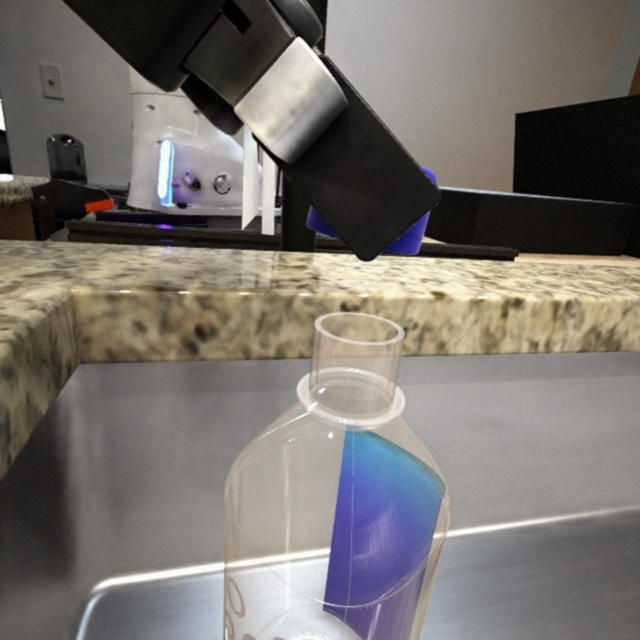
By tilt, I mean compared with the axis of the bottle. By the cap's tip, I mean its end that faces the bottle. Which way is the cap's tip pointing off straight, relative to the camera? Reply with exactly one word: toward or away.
toward

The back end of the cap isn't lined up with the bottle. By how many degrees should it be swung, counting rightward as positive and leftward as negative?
-8°

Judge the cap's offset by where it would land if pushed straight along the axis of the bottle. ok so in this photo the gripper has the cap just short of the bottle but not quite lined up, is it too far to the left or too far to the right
too far to the left

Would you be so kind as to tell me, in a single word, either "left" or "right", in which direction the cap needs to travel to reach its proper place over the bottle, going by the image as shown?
right

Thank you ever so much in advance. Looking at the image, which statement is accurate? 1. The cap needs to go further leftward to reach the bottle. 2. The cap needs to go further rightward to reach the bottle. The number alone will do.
2
